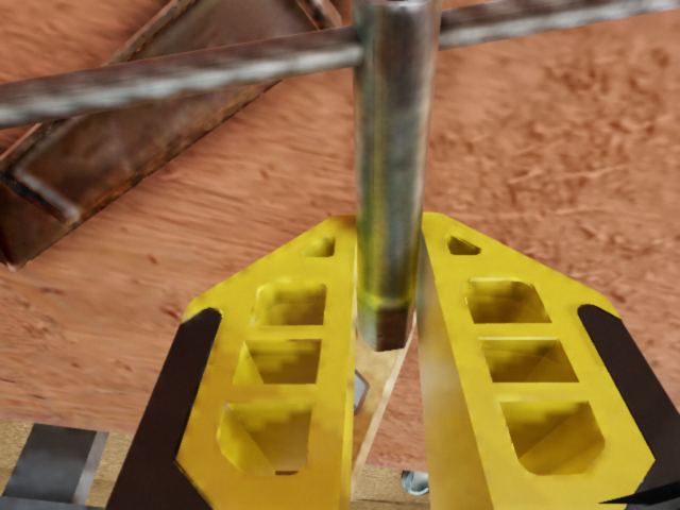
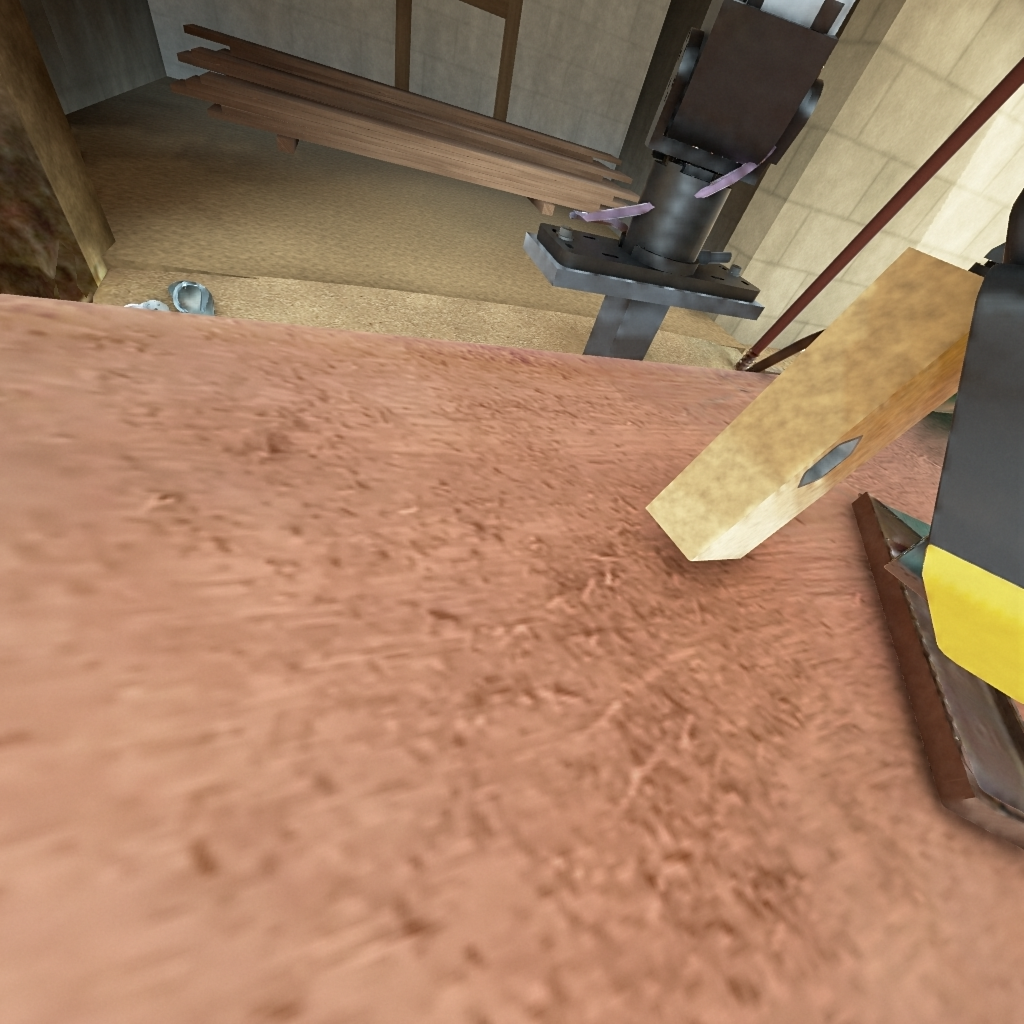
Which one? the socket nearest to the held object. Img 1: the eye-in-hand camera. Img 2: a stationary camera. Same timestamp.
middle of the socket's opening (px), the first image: (333, 388)
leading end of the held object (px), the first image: (385, 330)
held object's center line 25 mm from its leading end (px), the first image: (387, 251)
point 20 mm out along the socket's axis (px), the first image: (336, 341)
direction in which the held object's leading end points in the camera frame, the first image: [0.04, 0.69, 0.72]
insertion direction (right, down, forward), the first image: [-0.04, 0.71, 0.70]
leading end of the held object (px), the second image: (910, 547)
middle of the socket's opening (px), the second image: (828, 462)
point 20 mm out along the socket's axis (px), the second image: (901, 520)
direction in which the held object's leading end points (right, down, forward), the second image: [-0.51, -0.70, 0.51]
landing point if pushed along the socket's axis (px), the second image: (809, 465)
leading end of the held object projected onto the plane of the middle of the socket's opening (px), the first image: (374, 393)
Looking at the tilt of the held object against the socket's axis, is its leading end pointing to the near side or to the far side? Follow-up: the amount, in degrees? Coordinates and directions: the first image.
far side, 1.9°
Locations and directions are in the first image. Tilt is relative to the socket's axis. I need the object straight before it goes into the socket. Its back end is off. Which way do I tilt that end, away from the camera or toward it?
Away from the camera.
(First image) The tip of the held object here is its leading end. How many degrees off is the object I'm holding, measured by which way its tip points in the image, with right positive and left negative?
4.5°
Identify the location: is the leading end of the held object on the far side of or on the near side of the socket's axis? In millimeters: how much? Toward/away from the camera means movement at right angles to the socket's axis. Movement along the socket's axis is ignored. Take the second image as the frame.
near side, 10.1 mm
